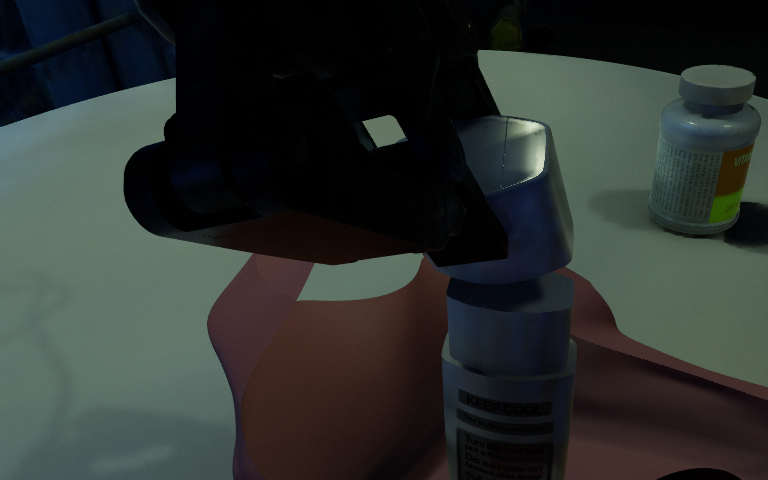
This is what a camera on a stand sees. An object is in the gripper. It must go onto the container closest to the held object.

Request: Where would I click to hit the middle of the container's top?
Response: (509, 286)

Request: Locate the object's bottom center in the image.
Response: (500, 243)

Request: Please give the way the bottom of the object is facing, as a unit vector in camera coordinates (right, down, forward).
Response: [0.37, 0.53, 0.76]

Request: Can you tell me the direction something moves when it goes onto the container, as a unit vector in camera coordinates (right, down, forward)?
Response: [0.09, 0.84, 0.54]

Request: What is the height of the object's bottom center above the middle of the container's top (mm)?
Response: 13 mm

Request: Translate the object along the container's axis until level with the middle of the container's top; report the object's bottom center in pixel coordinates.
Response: (500, 277)

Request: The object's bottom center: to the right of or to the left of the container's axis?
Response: left

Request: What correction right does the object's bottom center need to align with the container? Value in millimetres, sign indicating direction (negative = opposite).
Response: 3

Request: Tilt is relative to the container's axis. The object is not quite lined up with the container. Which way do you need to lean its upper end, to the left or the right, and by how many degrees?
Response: To the right, 13.0°

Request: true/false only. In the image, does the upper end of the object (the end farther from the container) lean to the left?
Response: true

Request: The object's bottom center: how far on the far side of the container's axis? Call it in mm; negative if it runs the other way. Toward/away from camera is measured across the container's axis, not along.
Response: 5

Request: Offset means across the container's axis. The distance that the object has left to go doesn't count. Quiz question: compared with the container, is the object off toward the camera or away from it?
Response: Away from it

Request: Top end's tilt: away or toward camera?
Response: toward
